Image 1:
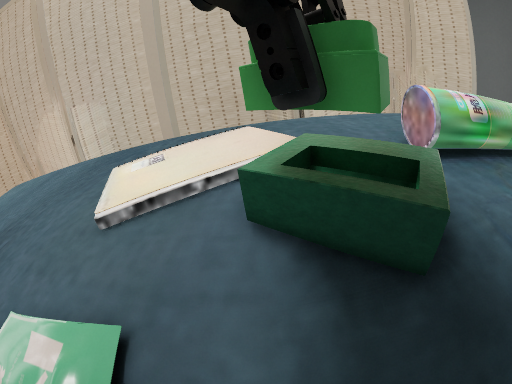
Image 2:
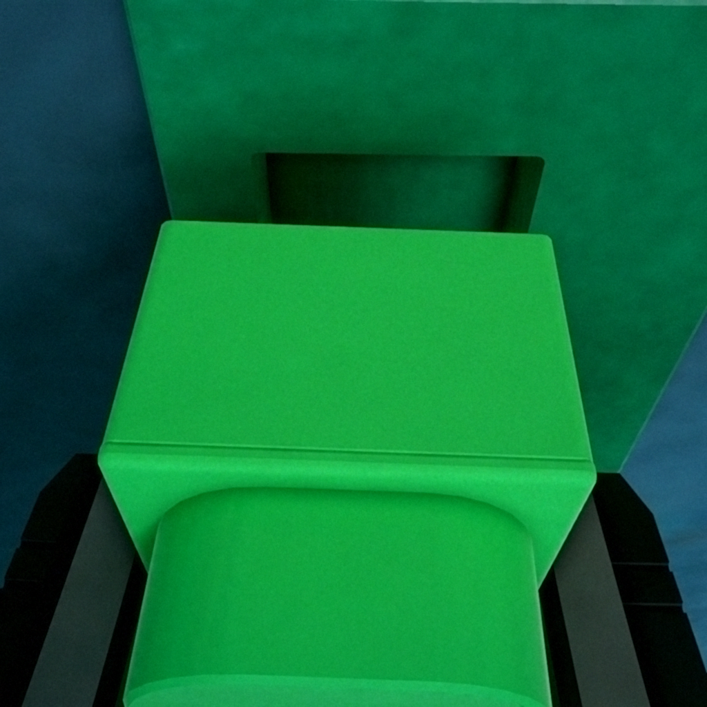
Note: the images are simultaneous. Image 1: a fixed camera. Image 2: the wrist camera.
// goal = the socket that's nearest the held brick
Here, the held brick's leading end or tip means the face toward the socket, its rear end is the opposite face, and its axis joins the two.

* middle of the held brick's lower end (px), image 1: [318, 104]
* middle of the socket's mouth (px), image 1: [354, 161]
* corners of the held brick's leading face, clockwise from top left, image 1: [245, 110], [280, 100], [390, 103], [380, 113]
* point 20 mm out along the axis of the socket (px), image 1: [354, 122]
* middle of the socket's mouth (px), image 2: [386, 336]
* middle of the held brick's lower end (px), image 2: [349, 438]
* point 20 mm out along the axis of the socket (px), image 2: [388, 449]
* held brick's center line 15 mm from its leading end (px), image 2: [344, 564]
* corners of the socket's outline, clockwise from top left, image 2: [250, 152], [546, 156], [473, 454], [283, 452]
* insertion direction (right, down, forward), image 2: [0.01, -0.78, 0.63]
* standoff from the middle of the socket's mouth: 2.87 cm
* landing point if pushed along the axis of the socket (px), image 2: [351, 260]
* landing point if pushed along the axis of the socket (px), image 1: [321, 160]

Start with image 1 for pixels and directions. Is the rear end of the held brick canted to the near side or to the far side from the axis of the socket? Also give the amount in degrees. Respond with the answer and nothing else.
1 degree to the near side

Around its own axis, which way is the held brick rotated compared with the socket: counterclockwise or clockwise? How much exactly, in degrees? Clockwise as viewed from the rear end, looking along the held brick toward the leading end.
1 degree clockwise

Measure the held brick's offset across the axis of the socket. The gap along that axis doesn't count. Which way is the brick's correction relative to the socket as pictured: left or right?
Right

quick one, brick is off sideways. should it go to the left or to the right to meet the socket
to the right

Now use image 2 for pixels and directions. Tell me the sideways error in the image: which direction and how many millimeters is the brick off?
Left, 4.9 mm

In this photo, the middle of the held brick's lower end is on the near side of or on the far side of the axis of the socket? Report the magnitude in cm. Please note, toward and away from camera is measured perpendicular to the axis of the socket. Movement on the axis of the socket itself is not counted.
1.62 cm to the near side

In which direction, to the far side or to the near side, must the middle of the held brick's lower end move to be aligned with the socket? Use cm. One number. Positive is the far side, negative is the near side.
1.62

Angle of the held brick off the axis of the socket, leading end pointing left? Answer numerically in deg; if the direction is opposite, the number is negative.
-1
